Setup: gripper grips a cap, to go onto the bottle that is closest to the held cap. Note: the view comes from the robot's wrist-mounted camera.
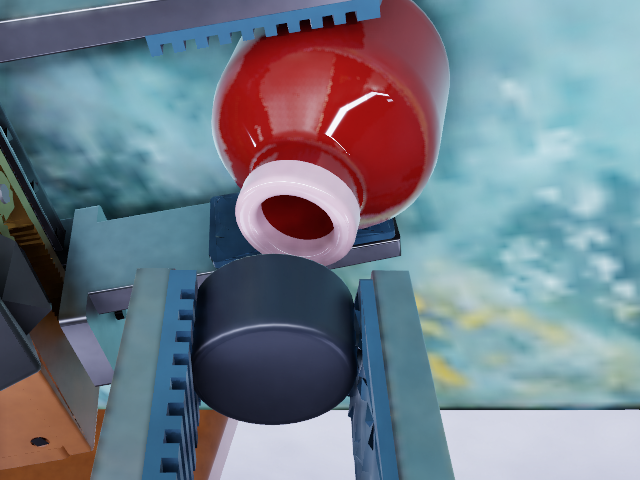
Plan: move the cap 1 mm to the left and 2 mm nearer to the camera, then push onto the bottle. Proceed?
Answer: Not yet. Tilt the cap's back end 12.8° to the left and 7.5° further from the camera, pivoting on its leading end. Then make that move, and slide it straight on.
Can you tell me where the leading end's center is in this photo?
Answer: (273, 310)
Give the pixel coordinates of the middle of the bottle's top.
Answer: (293, 228)
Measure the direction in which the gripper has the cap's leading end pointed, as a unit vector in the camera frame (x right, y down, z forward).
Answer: [-0.04, -0.68, 0.73]
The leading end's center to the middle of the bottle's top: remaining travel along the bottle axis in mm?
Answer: 17 mm
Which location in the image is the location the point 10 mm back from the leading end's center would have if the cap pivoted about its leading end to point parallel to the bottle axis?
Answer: (257, 360)
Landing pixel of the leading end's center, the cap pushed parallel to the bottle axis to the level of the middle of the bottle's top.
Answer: (297, 235)
